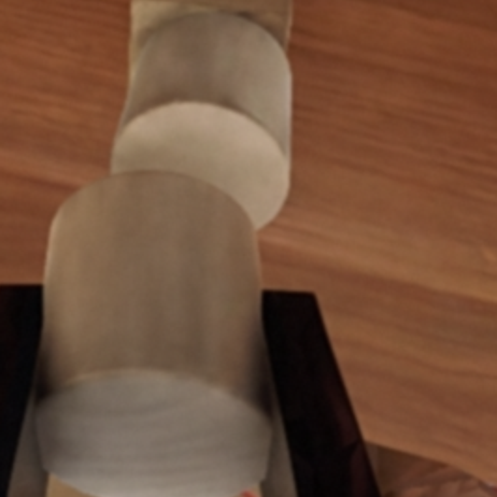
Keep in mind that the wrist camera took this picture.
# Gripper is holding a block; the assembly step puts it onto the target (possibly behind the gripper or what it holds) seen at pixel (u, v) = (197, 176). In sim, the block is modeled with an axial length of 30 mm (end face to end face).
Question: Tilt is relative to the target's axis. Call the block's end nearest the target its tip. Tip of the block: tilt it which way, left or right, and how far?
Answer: 9° to the right
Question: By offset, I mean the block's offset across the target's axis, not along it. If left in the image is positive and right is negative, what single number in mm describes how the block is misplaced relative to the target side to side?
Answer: +4.7 mm
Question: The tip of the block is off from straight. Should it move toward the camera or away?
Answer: away
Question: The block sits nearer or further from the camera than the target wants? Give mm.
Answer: Nearer, 3.1 mm.
